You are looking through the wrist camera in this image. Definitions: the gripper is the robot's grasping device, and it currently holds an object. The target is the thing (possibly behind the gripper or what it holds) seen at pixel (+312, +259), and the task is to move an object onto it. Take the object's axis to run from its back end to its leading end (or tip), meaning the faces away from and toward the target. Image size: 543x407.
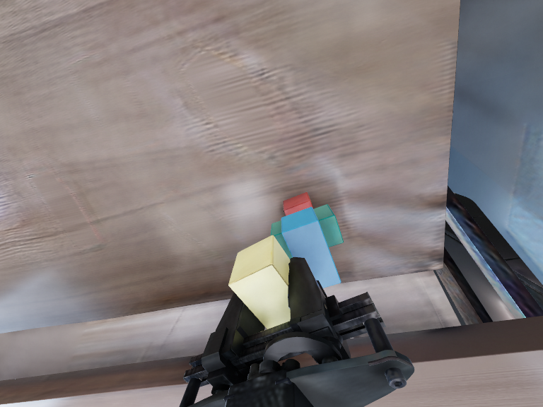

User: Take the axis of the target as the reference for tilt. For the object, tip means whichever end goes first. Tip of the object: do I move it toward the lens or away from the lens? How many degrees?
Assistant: Away from the lens, 2.7°
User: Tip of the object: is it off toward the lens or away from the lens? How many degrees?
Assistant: Toward the lens, 2.7°
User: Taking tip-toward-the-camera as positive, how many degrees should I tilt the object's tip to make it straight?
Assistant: -2.7 degrees
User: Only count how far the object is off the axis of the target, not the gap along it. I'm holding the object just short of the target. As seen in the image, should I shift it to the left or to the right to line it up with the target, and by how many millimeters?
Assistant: To the right, 26.7 mm
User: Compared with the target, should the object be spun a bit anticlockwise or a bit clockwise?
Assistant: clockwise
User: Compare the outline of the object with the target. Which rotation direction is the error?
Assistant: Counterclockwise
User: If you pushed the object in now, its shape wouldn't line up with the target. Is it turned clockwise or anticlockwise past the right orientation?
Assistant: It's turned anticlockwise past it.
